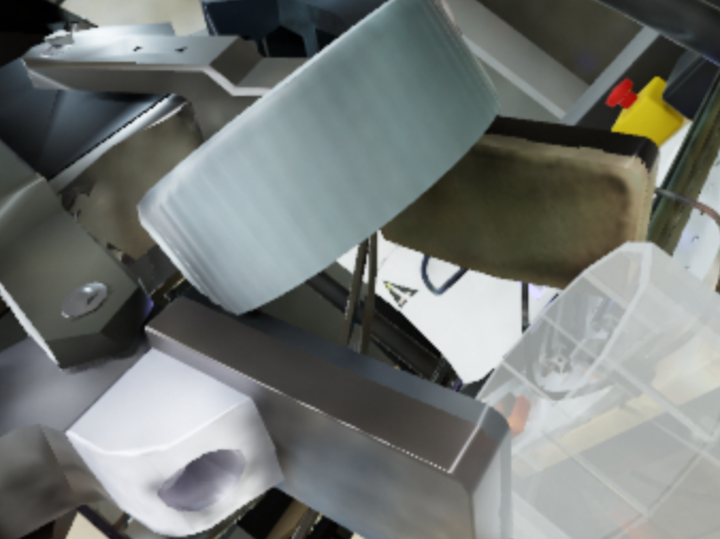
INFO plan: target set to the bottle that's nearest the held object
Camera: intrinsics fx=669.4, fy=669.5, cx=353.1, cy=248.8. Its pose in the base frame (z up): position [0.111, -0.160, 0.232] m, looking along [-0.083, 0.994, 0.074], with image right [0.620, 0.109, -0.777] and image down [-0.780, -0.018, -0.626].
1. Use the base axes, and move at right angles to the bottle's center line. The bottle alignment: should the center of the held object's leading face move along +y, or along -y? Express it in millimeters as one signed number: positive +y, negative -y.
-0.3
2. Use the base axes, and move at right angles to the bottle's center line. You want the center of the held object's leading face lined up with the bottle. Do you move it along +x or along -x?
-x
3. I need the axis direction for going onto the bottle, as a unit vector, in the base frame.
[0.00, 0.00, -1.00]
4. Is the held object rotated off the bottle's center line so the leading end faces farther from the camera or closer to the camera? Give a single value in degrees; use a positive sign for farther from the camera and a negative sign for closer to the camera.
16.9
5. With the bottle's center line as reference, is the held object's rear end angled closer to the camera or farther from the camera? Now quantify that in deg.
closer, 16.9 deg
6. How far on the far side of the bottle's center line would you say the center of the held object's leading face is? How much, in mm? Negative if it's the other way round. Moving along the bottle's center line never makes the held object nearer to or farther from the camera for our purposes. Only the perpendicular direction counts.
0.3
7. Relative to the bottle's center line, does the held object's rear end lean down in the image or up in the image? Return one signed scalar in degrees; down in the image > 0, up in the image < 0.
-13.7
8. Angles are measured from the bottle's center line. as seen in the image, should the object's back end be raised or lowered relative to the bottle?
it should be lowered.
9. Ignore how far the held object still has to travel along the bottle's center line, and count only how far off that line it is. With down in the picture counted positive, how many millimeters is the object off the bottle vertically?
-0.7 mm
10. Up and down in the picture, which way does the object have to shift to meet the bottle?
Down
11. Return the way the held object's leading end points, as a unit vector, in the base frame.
[-0.25, 0.27, -0.93]
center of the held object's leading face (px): (354, 202)
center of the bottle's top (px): (540, 359)
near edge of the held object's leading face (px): (373, 238)
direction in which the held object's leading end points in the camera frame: [0.60, 0.77, 0.22]
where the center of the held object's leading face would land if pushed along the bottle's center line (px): (544, 354)
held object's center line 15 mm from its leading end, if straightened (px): (257, 125)
